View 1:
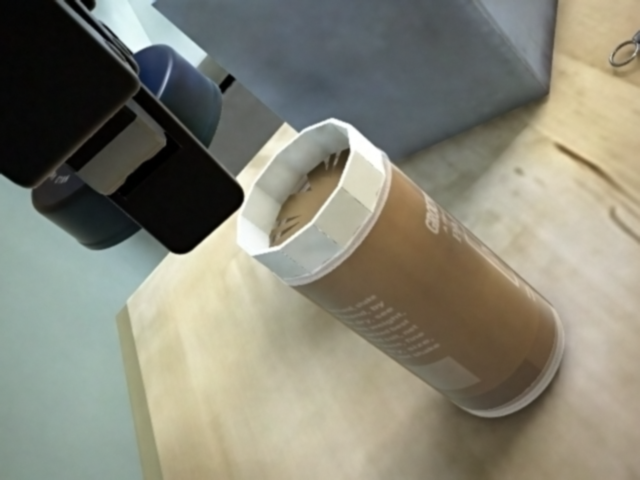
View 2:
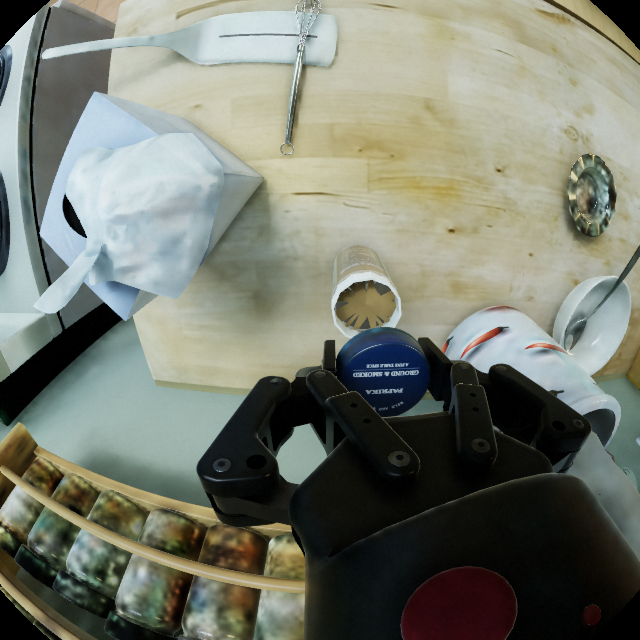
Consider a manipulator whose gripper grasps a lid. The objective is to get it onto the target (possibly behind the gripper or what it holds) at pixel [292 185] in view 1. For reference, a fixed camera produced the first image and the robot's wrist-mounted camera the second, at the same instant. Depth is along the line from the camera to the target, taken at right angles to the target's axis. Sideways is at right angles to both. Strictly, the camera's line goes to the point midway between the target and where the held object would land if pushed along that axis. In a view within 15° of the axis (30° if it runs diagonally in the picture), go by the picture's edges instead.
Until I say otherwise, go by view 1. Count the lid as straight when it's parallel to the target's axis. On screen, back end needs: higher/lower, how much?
Lower, 2°

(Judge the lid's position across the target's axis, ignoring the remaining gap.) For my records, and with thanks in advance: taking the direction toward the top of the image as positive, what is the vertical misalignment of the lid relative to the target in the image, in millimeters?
-19 mm

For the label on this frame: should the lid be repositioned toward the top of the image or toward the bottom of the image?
Top

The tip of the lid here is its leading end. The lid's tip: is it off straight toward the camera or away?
Away, by 3°.
